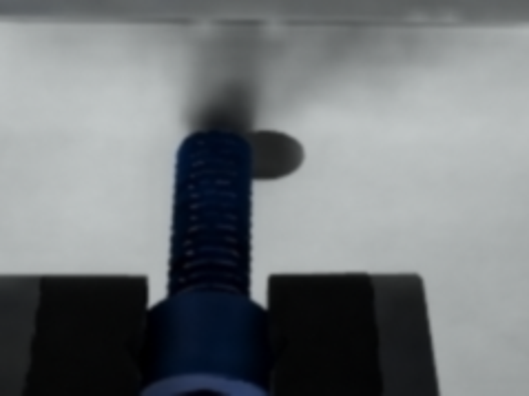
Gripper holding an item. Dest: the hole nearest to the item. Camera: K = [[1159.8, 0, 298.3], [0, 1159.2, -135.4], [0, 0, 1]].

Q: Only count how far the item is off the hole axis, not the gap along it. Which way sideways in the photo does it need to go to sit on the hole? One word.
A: right
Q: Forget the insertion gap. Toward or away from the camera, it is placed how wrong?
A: Too much toward the camera
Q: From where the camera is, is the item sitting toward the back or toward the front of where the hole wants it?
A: front
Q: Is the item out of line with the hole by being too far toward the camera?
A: Yes
